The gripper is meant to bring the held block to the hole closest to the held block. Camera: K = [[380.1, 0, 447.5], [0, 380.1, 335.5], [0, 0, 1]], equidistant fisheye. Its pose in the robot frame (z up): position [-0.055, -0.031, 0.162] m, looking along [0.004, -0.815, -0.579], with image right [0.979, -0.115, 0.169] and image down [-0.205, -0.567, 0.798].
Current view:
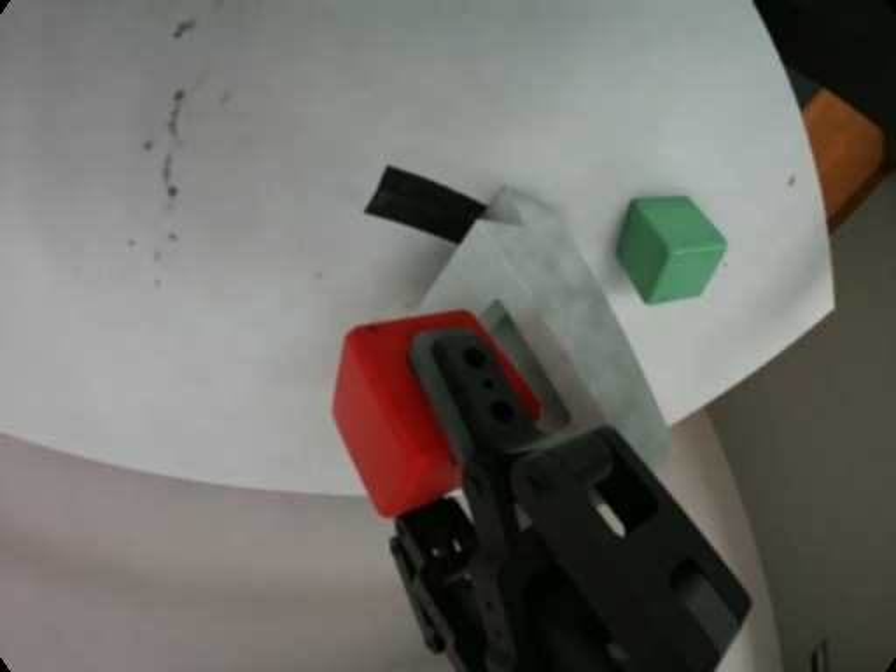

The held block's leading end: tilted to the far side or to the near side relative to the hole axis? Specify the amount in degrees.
near side, 5.0°

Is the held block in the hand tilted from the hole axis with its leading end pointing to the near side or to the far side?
near side

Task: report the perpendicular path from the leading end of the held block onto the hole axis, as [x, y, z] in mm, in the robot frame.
[-0.3, -0.4, 0.0]

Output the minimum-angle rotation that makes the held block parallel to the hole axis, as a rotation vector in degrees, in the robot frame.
[-2, 1, -5]

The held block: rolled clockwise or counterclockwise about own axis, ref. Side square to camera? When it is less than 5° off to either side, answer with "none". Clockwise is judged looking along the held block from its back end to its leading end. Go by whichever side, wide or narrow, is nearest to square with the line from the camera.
counterclockwise

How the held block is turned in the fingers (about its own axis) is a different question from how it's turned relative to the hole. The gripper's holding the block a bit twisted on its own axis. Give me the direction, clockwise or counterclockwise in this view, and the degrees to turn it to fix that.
Clockwise, 6.6°

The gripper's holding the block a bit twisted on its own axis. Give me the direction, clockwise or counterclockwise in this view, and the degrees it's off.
Counterclockwise, 6.6°
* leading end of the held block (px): (480, 396)
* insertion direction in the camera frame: [0.77, -0.10, 0.63]
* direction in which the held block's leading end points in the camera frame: [0.81, -0.16, 0.57]
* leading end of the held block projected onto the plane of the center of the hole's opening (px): (493, 392)
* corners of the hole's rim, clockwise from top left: (497, 295), (574, 421), (486, 475), (433, 371)
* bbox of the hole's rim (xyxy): [433, 295, 574, 475]

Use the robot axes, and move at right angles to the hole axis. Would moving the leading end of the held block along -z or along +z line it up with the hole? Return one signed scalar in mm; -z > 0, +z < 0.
0.0
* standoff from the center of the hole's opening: 7.0 mm

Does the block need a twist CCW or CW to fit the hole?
It needs an 8.2° twist CW.

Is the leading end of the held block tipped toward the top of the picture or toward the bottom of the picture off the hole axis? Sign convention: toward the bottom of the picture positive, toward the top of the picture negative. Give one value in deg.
-2.2

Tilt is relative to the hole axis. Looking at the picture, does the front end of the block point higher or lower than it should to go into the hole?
higher
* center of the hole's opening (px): (492, 392)
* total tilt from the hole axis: 5.5°
